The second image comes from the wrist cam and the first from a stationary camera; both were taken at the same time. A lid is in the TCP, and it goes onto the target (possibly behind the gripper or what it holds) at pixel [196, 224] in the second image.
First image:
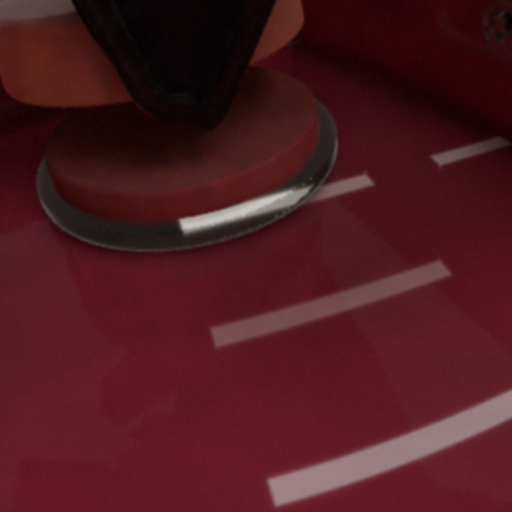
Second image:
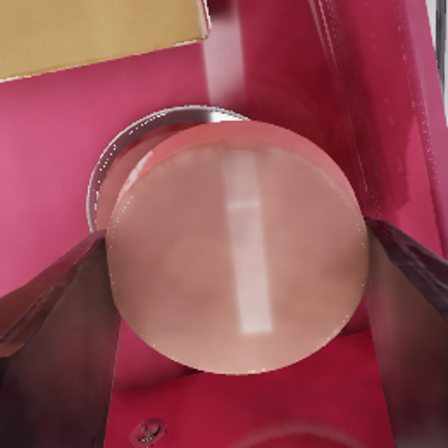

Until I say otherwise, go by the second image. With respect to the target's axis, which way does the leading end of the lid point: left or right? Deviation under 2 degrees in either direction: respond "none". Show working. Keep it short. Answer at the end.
Leading end at (237,239)
10 mm back along its center line: (237,260)
If it were straight, that would be at (237,261)
The difference has a component of 0.5 px left
At about 4.74 px/mm, that's 0.5 / 4.74 = 0.1 mm
Its rear end leans asin(0.1 / 10) = 1° that way, so its leading end points right
=> none

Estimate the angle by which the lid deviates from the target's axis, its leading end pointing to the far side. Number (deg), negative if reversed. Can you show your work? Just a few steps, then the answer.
Leading end at (237,239)
10 mm back along its center line: (237,260)
If it were straight, that would be at (237,261)
The difference has a component of 0.6 px to the near side
At about 4.14 px/mm, that's 0.6 / 4.14 = 0.1 mm
Its rear end leans asin(0.1 / 10) = 1° that way, so its leading end points to the far side
=> 1

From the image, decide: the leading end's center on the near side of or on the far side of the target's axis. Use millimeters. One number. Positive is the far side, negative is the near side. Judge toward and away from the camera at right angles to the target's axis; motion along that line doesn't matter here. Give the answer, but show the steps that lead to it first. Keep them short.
The second image: leading end at (237,239), target at (196,224)
The first image: leading end at (150,39), target at (177,114)
Let g be the gap along the axis, d the offset away from the second image's camera, and s the offset to the right in the second image
s ≈ 9.7 mm
In the second image it looks 2.4 mm out along the axis: 0.45 g + 0.89 d - 0.06 s = 2.4
In the first image it looks 14.5 mm out along the axis: 0.91 g - 0.03 d + 0.4 s = 14.5
Solving: g = 11.6 mm, d = -2.5 mm
=> -2.5
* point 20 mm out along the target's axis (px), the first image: (153,4)
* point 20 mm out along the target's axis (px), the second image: (192,266)
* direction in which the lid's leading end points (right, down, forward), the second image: [-0.02, -0.40, 0.91]
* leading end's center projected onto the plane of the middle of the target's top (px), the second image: (236,216)
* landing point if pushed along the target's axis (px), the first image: (163,95)
